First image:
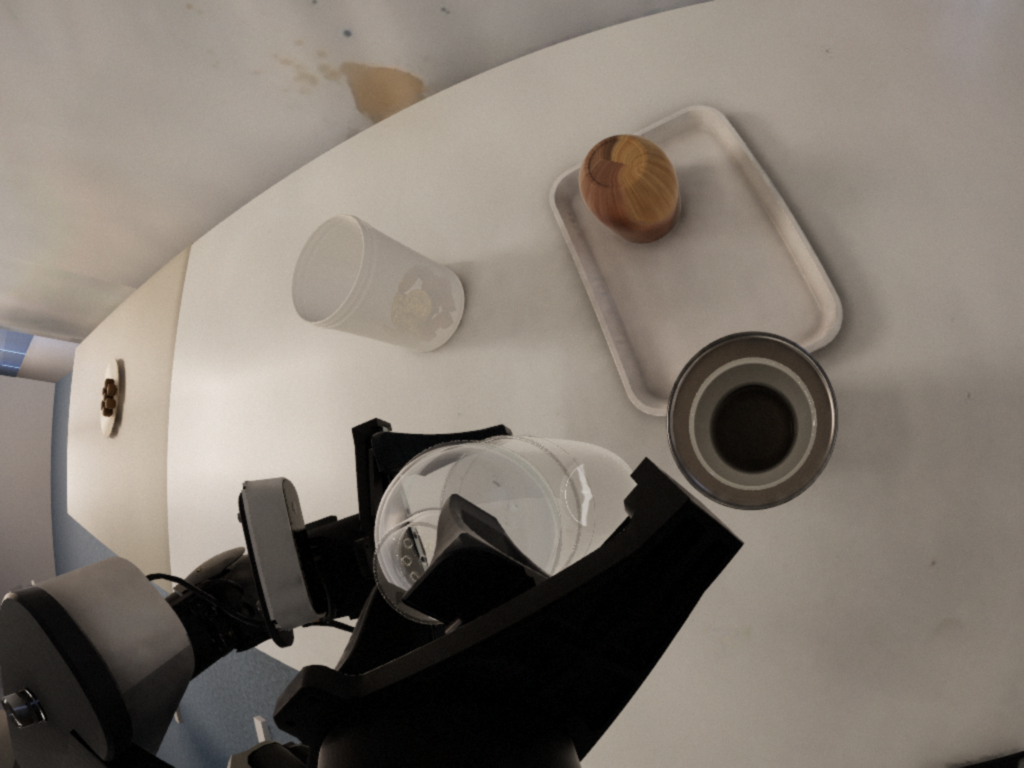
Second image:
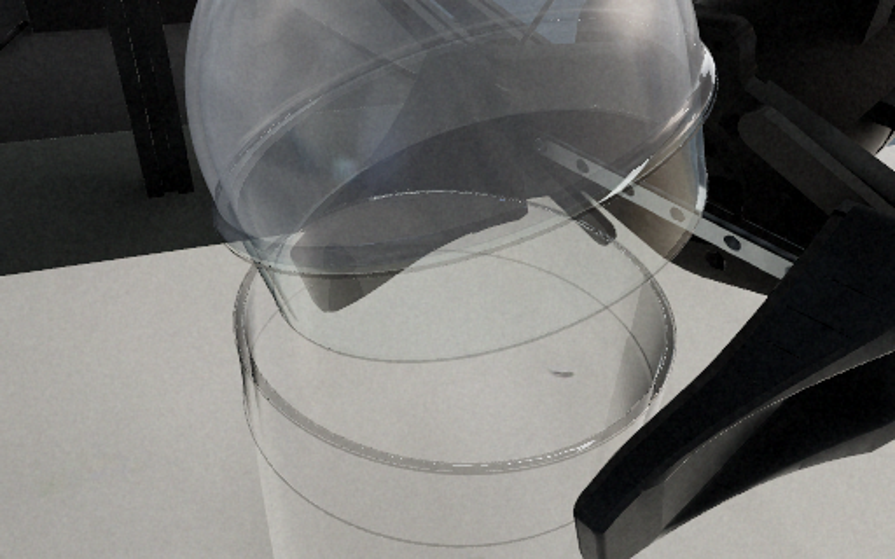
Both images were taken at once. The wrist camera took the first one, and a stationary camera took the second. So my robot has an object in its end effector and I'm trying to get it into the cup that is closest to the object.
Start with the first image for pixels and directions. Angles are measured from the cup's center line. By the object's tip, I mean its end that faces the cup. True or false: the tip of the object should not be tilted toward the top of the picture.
True
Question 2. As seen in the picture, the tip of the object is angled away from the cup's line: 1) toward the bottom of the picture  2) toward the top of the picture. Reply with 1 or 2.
2
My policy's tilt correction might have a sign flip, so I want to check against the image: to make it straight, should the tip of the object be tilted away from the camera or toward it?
The tip should be tilted toward the camera.
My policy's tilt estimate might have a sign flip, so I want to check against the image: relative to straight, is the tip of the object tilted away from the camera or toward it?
The tip is tilted away from the camera.
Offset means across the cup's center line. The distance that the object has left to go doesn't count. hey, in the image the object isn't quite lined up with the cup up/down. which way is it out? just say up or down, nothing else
down
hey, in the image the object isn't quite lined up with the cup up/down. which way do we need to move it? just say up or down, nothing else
up
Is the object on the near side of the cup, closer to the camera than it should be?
No
